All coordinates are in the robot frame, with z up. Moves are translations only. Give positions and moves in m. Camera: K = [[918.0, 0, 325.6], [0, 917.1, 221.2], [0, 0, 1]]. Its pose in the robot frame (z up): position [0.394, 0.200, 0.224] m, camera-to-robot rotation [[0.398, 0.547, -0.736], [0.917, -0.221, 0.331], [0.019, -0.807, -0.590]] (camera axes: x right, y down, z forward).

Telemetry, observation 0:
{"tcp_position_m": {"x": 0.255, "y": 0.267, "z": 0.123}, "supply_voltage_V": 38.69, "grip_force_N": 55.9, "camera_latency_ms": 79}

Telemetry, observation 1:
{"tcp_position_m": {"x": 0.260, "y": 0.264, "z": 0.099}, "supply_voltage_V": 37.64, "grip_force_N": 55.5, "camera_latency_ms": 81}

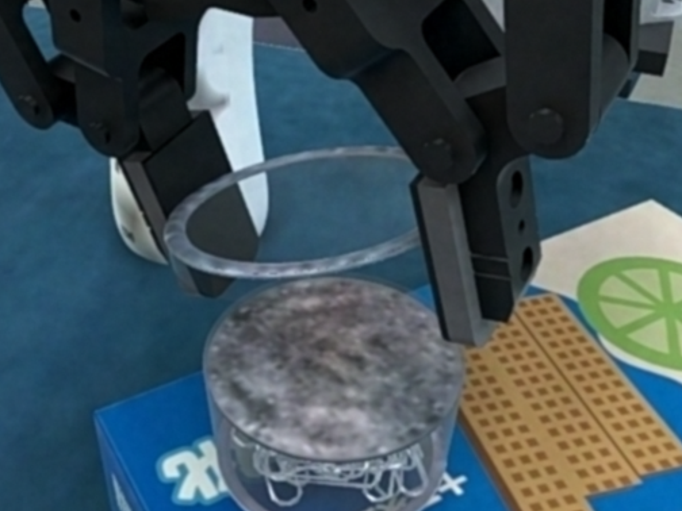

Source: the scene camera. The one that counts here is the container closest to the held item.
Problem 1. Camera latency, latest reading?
81 ms
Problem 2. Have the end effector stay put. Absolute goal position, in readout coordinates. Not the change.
{"x": 0.260, "y": 0.264, "z": 0.099}
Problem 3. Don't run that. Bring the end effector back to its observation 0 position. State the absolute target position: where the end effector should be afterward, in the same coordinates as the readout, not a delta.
{"x": 0.255, "y": 0.267, "z": 0.123}
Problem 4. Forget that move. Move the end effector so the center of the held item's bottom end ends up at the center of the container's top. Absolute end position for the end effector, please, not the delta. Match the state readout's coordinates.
{"x": 0.262, "y": 0.267, "z": 0.064}
